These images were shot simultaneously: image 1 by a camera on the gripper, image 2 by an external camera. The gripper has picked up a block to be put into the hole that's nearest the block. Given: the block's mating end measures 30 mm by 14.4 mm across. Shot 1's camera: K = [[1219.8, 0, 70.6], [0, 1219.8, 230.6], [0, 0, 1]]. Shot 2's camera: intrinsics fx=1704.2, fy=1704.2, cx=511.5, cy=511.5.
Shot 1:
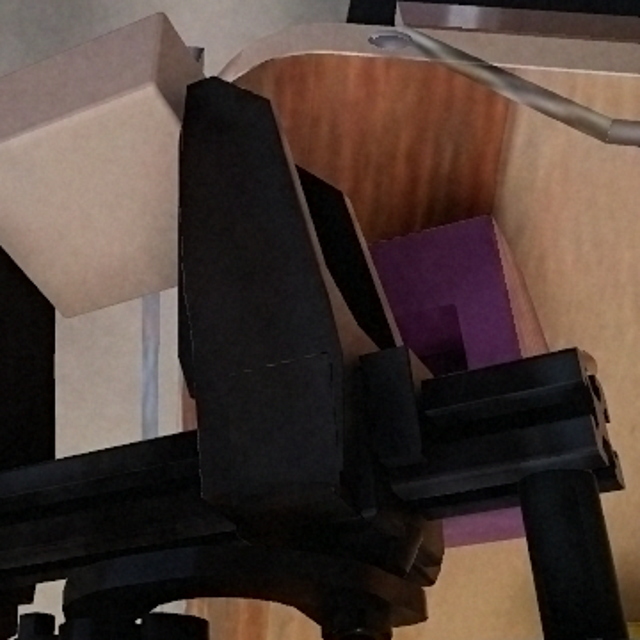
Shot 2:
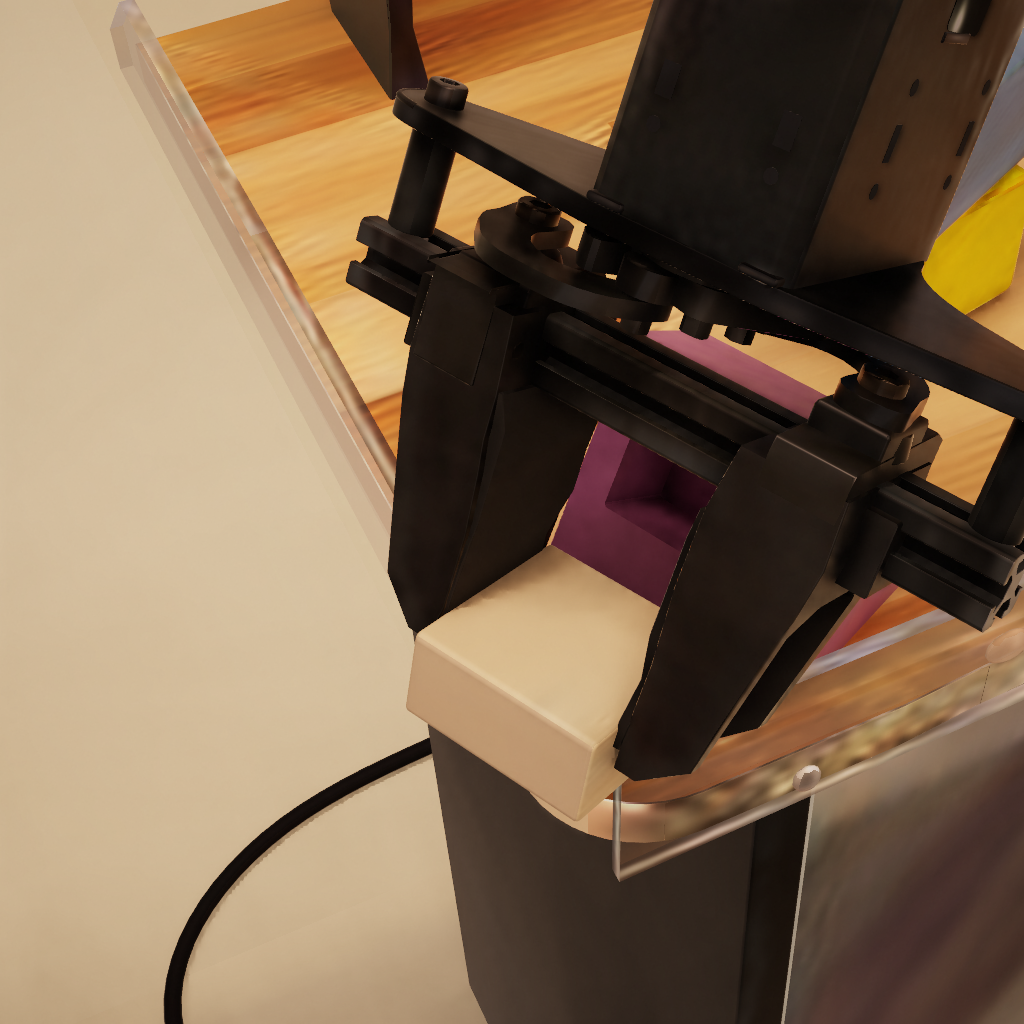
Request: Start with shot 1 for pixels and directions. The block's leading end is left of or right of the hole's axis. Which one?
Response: left
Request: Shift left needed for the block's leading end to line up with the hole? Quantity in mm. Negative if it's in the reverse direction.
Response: -13.9
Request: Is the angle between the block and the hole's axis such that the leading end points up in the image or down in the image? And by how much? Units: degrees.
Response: down, 17°
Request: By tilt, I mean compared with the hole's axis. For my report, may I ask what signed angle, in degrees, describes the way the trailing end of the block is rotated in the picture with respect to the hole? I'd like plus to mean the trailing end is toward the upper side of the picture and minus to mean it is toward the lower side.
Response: +17°
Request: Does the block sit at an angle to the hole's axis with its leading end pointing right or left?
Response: right
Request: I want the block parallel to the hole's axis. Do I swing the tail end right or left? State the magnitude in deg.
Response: right, 4°
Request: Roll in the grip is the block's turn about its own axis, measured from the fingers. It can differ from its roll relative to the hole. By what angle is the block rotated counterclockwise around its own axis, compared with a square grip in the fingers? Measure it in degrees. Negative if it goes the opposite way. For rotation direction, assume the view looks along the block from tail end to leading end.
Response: 1
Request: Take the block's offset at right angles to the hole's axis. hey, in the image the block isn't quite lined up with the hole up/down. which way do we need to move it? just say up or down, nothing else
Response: down
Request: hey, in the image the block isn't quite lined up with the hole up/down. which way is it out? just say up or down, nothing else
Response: up
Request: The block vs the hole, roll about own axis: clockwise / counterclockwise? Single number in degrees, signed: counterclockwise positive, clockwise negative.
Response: 0
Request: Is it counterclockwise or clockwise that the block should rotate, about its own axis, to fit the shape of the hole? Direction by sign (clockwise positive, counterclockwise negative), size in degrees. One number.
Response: 0
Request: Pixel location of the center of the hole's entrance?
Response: [358, 374]
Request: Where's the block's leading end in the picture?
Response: [169, 252]
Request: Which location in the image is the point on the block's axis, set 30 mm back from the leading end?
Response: [46, 94]
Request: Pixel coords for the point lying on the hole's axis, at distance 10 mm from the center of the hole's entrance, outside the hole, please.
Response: [336, 352]
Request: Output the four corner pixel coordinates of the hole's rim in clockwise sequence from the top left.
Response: [254, 347], [455, 302], [475, 403], [264, 442]
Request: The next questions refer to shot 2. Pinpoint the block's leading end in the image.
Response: [625, 627]
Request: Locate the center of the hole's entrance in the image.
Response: [692, 508]
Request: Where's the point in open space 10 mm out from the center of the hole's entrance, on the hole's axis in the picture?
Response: [660, 514]
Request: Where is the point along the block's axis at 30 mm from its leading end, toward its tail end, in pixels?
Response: [496, 724]
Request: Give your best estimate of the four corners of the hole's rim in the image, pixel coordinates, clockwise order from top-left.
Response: [635, 425], [787, 511], [751, 594], [603, 505]
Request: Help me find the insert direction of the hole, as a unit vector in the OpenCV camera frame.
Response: [0.58, -0.09, 0.81]
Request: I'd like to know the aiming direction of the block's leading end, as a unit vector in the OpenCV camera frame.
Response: [0.61, -0.38, 0.69]
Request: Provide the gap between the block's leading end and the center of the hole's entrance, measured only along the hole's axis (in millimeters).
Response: 34.3 mm
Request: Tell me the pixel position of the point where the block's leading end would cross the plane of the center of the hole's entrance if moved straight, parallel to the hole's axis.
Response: [739, 596]
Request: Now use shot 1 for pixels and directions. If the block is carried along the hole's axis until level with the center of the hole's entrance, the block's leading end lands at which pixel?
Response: [263, 337]
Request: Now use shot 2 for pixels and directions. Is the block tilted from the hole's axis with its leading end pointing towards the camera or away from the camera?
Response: towards
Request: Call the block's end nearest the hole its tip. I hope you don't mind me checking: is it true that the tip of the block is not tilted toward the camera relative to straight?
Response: No
